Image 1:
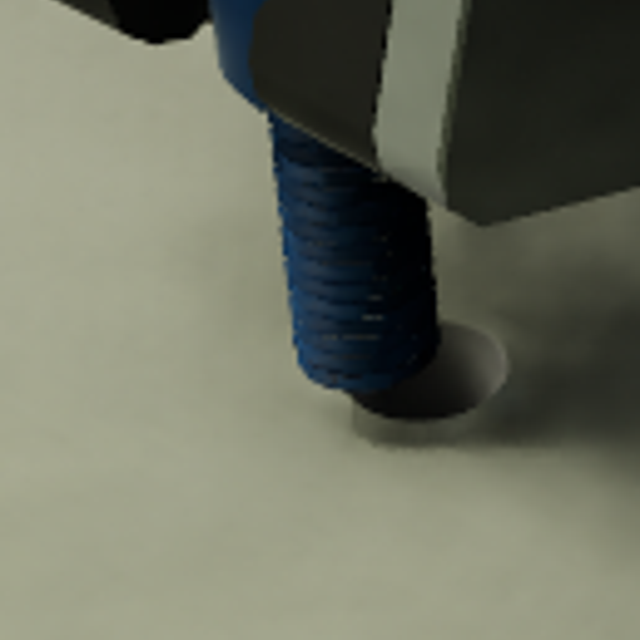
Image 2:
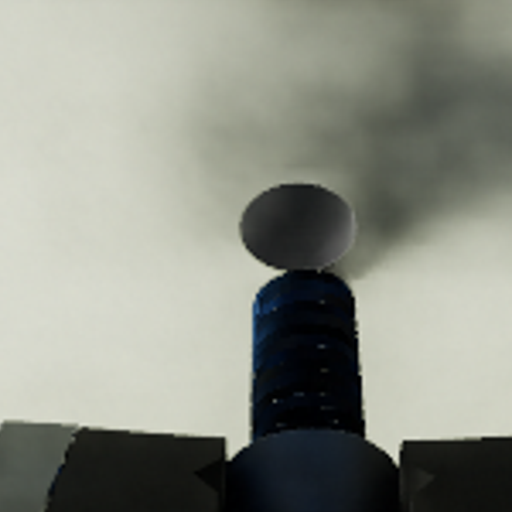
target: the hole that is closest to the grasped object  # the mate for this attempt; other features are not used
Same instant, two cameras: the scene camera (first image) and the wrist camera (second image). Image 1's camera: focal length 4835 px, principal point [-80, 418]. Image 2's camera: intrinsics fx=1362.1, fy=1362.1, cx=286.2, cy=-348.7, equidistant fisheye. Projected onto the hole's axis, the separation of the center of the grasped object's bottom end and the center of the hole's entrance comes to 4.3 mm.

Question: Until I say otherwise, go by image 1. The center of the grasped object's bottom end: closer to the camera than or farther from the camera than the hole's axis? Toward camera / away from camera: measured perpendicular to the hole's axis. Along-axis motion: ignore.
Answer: Closer
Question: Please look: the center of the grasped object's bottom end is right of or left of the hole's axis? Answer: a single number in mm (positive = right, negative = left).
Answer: -3.0
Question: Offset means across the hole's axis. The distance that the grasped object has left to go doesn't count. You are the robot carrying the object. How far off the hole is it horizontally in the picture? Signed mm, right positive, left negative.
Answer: -3.0 mm
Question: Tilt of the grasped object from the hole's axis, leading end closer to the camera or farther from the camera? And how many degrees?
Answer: 0°
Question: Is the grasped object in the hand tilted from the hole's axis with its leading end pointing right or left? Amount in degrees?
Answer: 0°
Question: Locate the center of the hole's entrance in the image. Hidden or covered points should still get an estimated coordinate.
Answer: [425, 368]
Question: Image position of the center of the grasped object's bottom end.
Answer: [367, 347]
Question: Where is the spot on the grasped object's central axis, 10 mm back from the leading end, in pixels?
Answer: [352, 204]
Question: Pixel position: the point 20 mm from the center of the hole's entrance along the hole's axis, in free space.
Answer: [395, 79]
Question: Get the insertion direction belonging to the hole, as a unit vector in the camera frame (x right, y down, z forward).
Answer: [0.14, 0.78, 0.62]
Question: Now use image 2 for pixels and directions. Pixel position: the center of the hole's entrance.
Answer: [298, 229]
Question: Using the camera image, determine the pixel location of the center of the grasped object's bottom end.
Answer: [303, 303]
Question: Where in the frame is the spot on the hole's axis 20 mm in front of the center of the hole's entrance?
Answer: [300, 402]
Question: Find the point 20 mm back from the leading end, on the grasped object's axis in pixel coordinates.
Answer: [309, 487]
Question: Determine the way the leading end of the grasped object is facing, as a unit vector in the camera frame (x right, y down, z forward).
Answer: [-0.01, -0.23, 0.97]
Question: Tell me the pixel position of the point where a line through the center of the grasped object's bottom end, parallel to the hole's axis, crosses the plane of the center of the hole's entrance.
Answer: [303, 270]
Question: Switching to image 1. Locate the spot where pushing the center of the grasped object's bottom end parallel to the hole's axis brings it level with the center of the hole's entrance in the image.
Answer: [374, 407]
